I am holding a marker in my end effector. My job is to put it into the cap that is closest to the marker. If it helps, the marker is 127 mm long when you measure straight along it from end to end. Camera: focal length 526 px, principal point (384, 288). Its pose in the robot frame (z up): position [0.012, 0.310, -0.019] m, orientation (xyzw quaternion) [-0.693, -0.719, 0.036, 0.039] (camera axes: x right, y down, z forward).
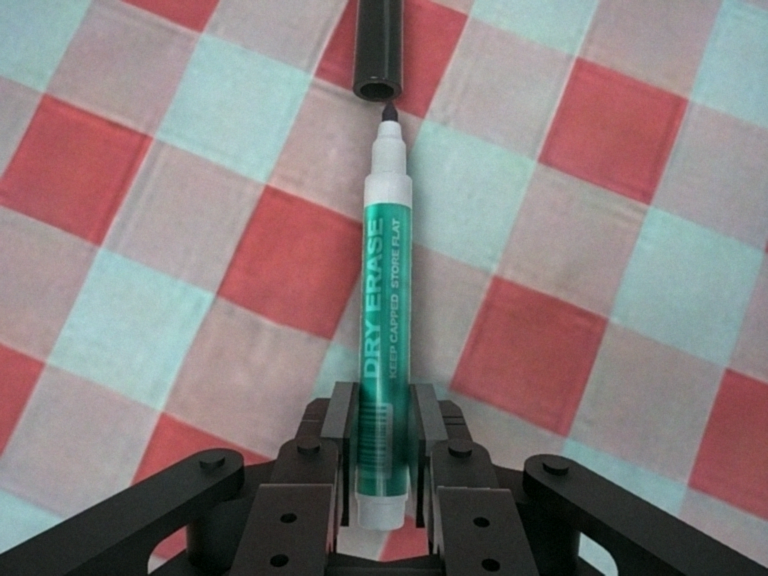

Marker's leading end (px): (390, 101)
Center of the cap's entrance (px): (377, 91)
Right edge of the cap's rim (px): (394, 92)
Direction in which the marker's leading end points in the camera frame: [0.02, -0.99, 0.17]
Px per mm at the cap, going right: 3.1
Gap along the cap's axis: 4 mm
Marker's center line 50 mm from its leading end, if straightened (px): (384, 256)
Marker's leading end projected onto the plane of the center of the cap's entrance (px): (390, 89)
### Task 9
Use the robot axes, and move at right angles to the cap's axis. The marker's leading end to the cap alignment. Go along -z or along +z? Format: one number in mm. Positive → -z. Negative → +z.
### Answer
+2
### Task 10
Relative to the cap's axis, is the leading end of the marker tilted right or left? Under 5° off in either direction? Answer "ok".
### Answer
ok
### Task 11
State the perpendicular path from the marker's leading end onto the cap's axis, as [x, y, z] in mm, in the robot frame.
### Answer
[0.0, -4.3, -1.7]
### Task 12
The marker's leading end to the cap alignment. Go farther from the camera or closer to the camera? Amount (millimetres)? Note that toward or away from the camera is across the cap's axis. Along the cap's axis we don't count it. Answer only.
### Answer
Farther, 2 mm
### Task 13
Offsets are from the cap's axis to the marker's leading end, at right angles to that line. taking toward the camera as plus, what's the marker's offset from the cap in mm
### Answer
+2 mm
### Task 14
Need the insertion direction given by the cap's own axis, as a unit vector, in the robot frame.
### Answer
[-1.00, 0.00, 0.00]
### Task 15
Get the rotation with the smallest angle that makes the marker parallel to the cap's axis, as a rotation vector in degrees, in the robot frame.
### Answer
[0, 4, -1]
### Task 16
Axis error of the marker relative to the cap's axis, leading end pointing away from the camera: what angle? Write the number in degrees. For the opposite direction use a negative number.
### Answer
+3.8
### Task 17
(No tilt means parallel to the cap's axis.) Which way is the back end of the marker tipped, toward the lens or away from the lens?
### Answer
Toward the lens
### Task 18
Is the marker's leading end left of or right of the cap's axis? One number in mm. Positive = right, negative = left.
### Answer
+4
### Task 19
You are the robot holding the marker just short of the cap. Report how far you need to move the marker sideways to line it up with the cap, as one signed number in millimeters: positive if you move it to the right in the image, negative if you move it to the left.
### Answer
-4 mm
